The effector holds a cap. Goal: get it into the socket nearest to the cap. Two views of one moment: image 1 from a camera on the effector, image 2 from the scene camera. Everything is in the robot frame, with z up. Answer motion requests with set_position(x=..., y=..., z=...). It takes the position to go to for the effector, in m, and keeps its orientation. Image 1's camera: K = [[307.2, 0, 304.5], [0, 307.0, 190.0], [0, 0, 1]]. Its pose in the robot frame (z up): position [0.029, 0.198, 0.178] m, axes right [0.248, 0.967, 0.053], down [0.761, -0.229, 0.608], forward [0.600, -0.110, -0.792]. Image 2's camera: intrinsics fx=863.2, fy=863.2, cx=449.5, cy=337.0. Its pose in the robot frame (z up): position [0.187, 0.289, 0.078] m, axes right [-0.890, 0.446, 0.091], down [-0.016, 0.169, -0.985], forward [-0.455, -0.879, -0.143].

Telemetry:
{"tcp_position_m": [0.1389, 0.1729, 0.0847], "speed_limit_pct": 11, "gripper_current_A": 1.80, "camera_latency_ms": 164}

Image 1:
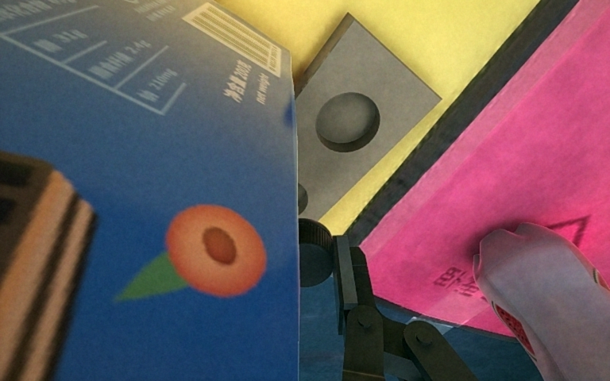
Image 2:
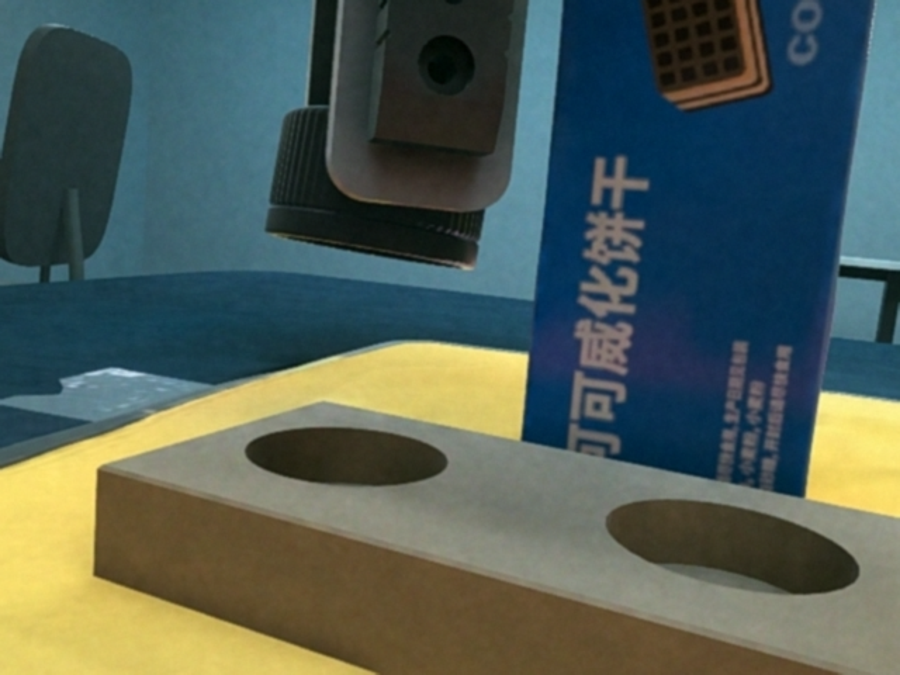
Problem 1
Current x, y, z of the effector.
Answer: [0.1389, 0.1729, 0.0847]
